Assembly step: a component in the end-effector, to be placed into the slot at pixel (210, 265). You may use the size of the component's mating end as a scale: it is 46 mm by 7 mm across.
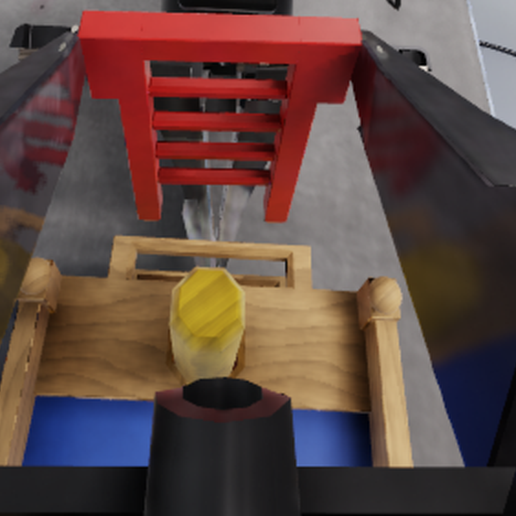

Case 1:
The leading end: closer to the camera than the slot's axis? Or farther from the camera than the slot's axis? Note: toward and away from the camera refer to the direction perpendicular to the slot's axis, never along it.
Farther
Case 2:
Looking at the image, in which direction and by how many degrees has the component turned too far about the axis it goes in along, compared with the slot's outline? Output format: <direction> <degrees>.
counterclockwise 1.8
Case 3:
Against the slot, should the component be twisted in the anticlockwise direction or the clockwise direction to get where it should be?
clockwise
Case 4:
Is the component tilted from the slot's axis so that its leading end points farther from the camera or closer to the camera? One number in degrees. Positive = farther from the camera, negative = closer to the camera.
-3.0
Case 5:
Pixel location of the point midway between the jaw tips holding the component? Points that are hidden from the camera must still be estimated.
[220, 55]
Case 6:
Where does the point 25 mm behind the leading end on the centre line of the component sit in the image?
[214, 182]
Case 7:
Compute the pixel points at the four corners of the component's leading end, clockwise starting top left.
[144, 206], [280, 209], [281, 224], [142, 222]
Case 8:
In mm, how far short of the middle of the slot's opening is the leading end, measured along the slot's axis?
Unclear from nearly end-on: probably 0 to 6 mm. A look from the side would help.
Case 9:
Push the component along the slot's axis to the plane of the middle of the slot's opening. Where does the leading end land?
[212, 218]
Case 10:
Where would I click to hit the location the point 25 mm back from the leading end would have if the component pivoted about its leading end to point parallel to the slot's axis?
[214, 186]
